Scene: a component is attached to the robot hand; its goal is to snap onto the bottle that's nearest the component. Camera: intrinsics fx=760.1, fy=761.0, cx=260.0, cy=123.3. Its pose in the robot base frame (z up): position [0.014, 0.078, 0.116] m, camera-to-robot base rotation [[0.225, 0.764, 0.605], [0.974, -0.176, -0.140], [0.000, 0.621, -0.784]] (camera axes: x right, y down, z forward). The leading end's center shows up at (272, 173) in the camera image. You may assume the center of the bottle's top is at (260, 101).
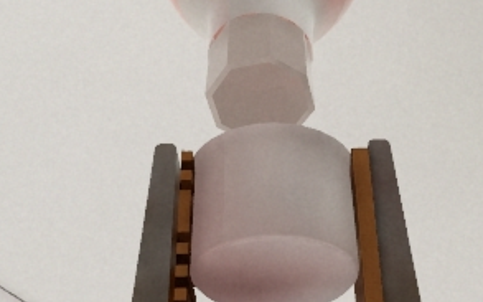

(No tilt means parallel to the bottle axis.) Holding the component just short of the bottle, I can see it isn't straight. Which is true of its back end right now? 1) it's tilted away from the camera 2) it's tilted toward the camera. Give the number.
1

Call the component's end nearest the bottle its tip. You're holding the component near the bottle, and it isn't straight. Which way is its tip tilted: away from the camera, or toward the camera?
toward

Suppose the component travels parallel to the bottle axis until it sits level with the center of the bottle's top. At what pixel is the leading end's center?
(270, 93)

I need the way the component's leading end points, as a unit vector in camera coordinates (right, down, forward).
[-0.01, -0.79, 0.61]

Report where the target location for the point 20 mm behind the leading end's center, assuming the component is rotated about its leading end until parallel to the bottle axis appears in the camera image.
(273, 251)

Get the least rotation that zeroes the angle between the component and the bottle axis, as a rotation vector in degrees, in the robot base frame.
[-3, -14, 0]

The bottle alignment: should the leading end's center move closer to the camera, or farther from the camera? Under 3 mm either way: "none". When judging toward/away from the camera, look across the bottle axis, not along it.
none

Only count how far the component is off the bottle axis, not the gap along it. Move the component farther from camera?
Yes

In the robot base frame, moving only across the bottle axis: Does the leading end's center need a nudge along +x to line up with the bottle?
yes

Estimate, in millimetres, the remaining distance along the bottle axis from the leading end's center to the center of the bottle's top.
26 mm
